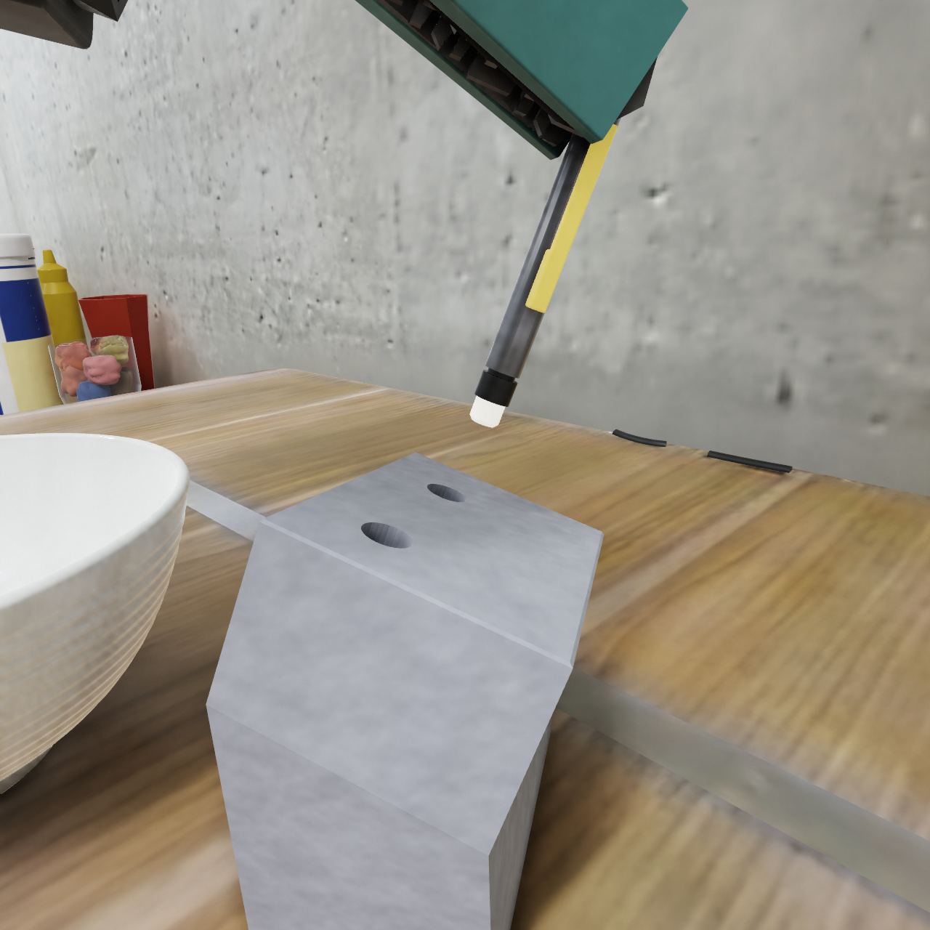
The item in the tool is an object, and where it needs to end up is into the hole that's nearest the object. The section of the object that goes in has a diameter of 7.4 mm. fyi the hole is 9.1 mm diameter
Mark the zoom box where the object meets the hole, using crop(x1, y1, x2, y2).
crop(280, 250, 620, 590)
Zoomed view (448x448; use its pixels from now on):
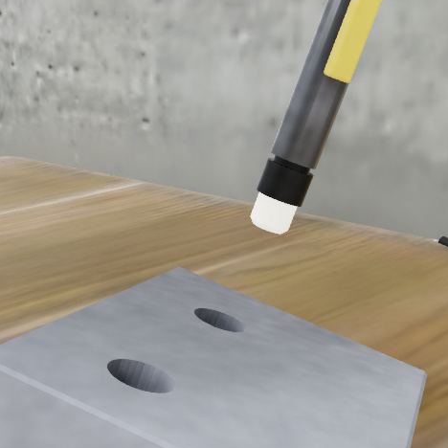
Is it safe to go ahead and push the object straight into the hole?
No. Move the object 2.0 mm left and 5.7 mm farther from the camera. Then guide it straight in.
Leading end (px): (267, 227)
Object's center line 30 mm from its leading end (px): (340, 37)
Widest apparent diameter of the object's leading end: 40 px
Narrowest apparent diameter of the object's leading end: 7 px
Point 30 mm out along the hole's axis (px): (283, 147)
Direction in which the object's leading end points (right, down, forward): [-0.35, 0.91, 0.23]
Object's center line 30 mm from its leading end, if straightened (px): (338, 36)
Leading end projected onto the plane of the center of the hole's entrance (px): (228, 334)
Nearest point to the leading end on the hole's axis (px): (257, 217)
